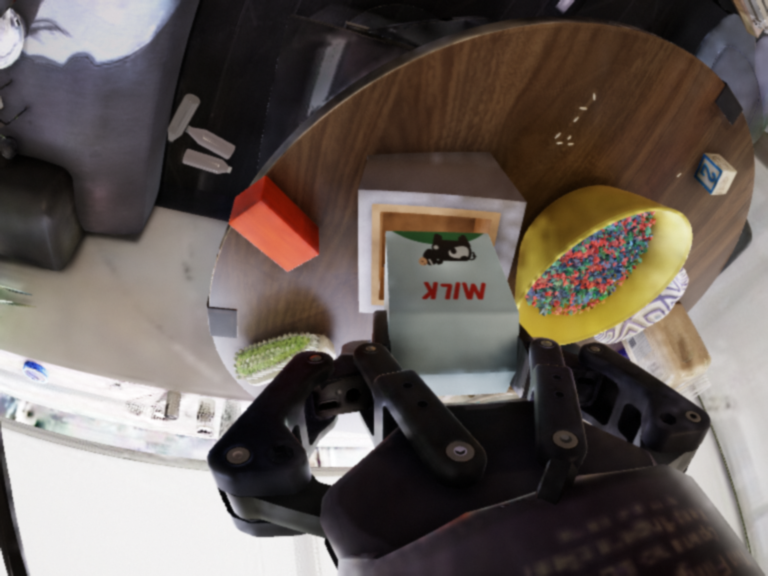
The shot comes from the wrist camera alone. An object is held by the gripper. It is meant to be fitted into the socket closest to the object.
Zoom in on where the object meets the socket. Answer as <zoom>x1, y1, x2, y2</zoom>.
<zoom>310, 170, 600, 460</zoom>
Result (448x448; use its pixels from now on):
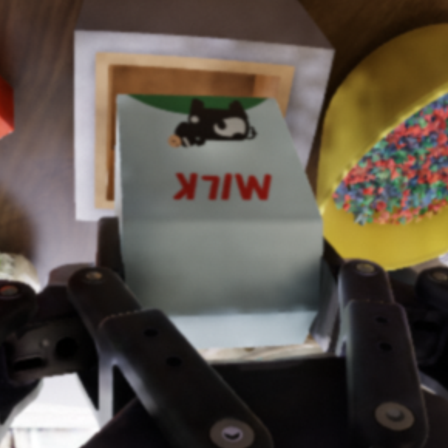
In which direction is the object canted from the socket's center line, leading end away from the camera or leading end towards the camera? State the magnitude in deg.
towards, 8°
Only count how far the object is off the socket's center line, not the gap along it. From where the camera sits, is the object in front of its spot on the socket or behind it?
behind
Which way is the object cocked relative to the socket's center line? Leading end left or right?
left
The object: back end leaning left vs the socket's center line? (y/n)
no
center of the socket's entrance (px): [188, 142]
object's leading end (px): [190, 154]
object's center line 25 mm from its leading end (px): [199, 207]
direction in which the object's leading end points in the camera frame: [-0.02, -0.69, 0.72]
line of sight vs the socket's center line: 33°
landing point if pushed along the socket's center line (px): [188, 144]
